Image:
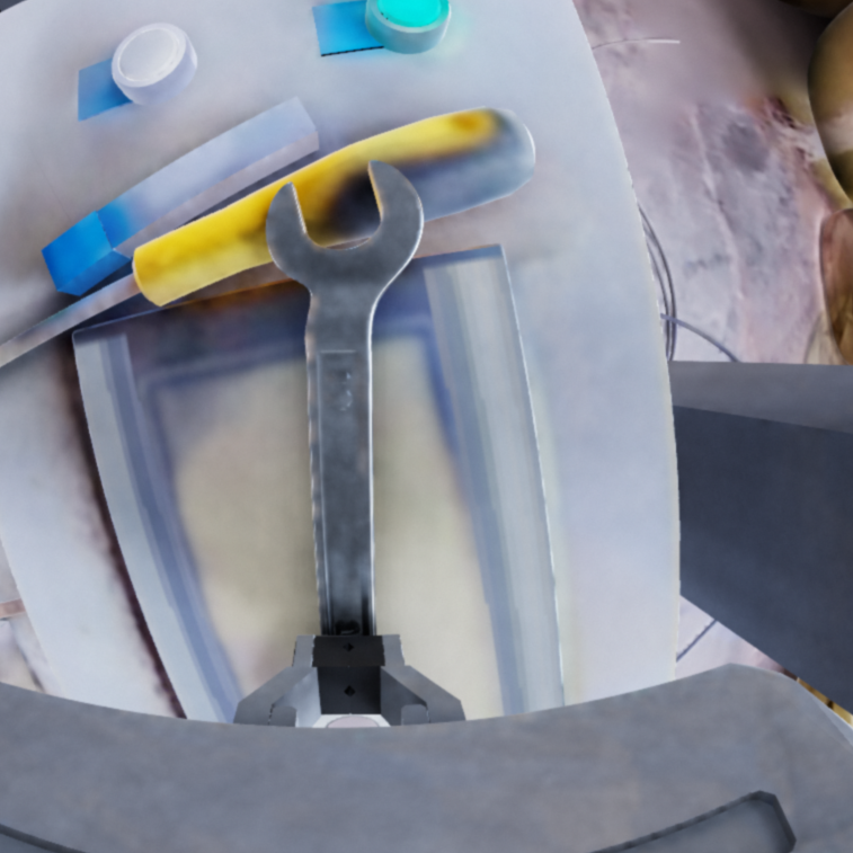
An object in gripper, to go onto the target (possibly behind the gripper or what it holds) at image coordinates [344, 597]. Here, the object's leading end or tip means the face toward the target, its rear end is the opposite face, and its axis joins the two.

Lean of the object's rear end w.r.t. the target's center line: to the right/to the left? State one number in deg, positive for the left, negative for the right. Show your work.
Leading end at (347, 509)
10 mm back along its center line: (347, 522)
If it were straight, that would be at (347, 520)
The difference has a component of 0.8 px to the left
At about 4.01 px/mm, that's 0.8 / 4.01 = 0.2 mm
Its rear end leans asin(0.2 / 10) = 1° that way, so its leading end points to the right
=> 1
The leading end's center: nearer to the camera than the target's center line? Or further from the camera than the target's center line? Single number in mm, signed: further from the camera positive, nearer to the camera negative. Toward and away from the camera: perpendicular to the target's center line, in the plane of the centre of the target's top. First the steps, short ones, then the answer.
Leading end at (347, 509), target at (344, 597)
Gap along the axis ≈ 16.3 mm
Pushed straight on, it lands at (347, 493)
Its miss has a component of 104.8 px nearer to the camera
Scale that way ≈ 3.0 px/mm
Offset = 104.8 / 3.0 = 34.9 mm
=> -34.9
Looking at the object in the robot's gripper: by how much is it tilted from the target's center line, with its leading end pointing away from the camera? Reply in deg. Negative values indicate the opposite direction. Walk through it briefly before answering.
If it were straight, the object would be seen about 17° from end-on
It's seen about 21° from end-on
Its rear end leans 21 - 17 = 4° further from the camera, so its leading end points nearer to the camera
=> -4
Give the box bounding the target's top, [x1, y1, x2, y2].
[67, 240, 568, 815]
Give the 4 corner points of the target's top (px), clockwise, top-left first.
(67, 330), (504, 240), (568, 753), (237, 815)
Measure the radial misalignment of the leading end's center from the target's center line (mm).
35.0
